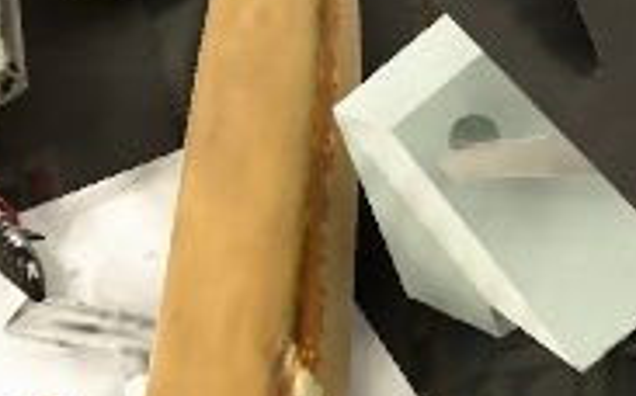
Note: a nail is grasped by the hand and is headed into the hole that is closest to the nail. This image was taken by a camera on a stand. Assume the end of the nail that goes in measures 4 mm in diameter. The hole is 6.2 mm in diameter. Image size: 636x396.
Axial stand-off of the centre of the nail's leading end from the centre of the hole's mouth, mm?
Hard to tell from nearly end-on: probably 0 to 11 mm. A side view would help.
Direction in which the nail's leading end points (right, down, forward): [-0.37, -0.08, 0.92]

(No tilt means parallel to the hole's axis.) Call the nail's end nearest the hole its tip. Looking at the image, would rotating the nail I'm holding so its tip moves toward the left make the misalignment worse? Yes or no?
Yes

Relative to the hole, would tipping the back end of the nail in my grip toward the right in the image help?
No

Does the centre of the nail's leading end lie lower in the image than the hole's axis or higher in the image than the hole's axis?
Lower
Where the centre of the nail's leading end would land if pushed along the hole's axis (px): x=440, y=163
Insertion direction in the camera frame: [-0.16, -0.21, 0.96]

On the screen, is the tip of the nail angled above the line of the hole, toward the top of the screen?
No

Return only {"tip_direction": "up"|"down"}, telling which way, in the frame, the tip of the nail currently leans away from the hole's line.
{"tip_direction": "down"}
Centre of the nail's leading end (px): x=442, y=163
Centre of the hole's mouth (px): x=474, y=139
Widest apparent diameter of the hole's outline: 53 px
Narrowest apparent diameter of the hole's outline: 50 px
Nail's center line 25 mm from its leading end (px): x=547, y=155
